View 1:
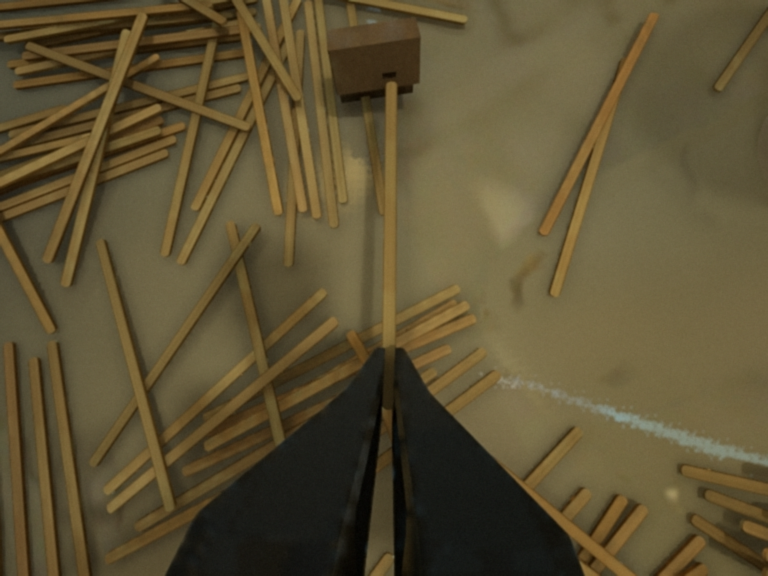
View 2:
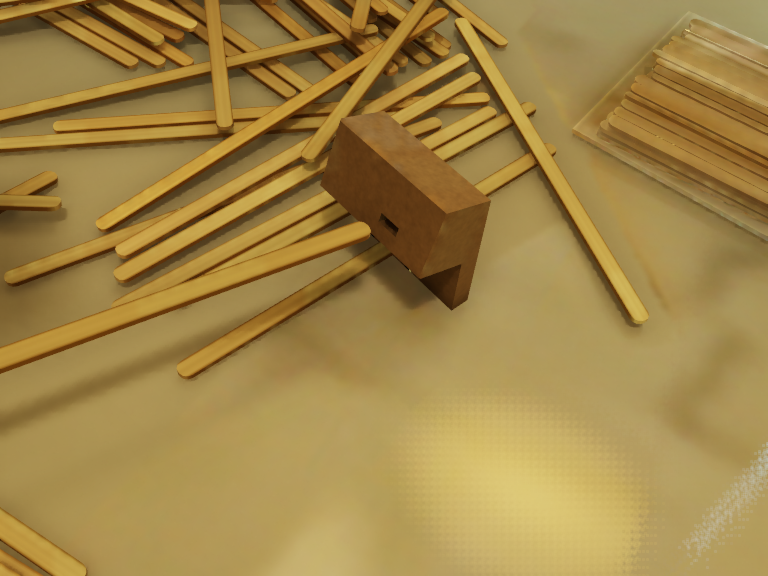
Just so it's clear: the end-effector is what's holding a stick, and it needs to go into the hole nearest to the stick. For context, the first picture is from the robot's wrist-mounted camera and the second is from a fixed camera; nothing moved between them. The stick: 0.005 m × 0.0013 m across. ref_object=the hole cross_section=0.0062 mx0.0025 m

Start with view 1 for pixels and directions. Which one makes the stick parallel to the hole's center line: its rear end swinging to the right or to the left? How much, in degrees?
10° right
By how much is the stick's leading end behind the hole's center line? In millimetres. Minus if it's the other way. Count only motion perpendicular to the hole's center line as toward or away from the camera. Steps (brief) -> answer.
View 1: leading end at [391, 82], hole at [389, 75]
View 2: leading end at [368, 228], hole at [388, 224]
Let g be the gap along the axis, d the offset away from view 1's camera, and s the offset to the right in view 1
s ≈ 0.3 mm
In view 1 it looks 2.9 mm out along the axis: 0.53 g + 0.85 d = 2.9
In view 2 it looks -0.6 mm across the axis (down is positive): 0.76 d + 0.65 s = -0.6
Solving: g = 7.1 mm, d = -1.0 mm
Final answer: -1.0
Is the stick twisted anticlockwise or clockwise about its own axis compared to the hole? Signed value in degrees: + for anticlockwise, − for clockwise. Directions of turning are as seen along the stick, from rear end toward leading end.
-2
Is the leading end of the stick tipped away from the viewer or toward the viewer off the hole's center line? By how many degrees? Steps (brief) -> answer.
If it were straight, the stick would be seen about 33° from end-on
It's seen about 46° from end-on
Its rear end leans 46 - 33 = 13° away from the viewer, so its leading end points toward the viewer
Final answer: 13° toward
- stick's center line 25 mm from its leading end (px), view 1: [391, 134]
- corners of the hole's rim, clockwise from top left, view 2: [381, 212], [398, 228], [395, 237], [378, 221]
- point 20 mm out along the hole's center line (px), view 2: [324, 243]
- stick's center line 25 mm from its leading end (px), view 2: [270, 263]
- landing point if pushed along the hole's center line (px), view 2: [390, 221]
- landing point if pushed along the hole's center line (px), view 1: [389, 72]
